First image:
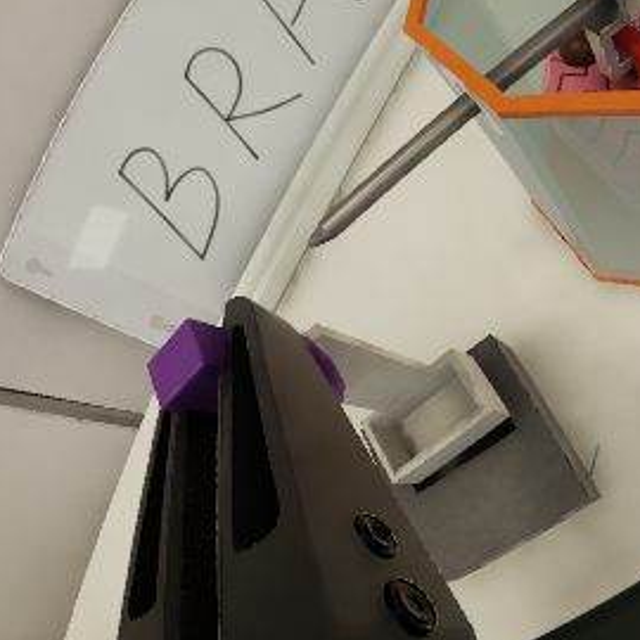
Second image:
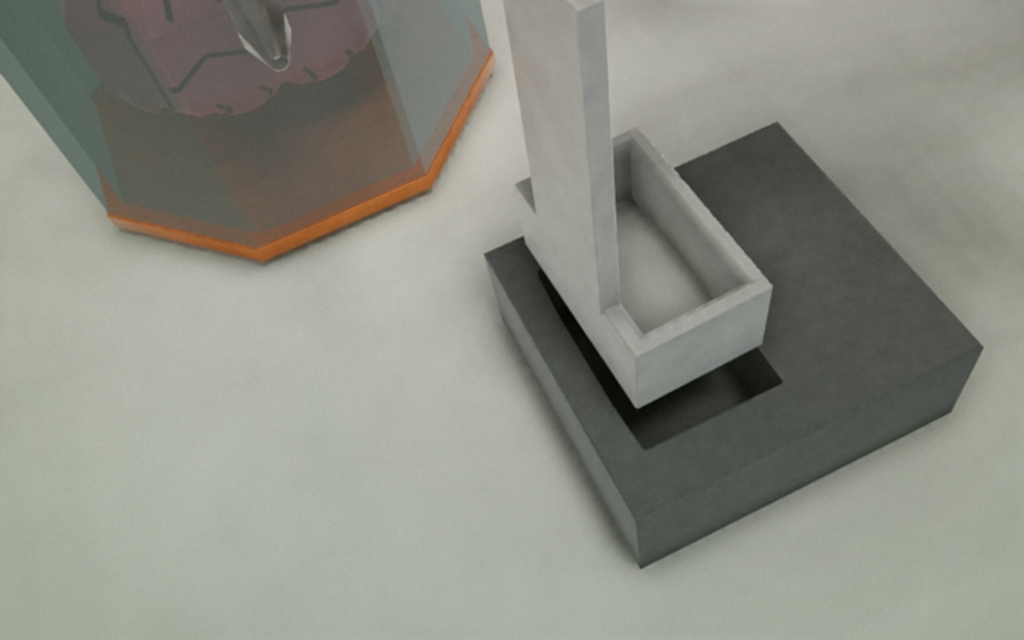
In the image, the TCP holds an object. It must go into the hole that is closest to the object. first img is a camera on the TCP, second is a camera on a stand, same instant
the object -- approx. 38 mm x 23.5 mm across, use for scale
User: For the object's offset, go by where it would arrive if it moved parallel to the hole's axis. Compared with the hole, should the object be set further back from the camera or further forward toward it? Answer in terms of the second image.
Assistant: Further forward

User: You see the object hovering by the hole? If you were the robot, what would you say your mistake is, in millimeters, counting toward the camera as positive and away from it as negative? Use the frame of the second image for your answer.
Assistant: -2 mm

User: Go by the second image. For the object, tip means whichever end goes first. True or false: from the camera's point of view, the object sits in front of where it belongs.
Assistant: False

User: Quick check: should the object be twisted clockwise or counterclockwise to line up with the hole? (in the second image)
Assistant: clockwise

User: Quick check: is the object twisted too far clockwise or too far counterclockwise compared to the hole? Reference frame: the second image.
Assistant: counterclockwise

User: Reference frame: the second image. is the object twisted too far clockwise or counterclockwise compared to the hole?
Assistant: counterclockwise

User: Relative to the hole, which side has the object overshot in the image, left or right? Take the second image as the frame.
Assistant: Left

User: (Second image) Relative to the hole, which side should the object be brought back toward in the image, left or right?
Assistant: Right
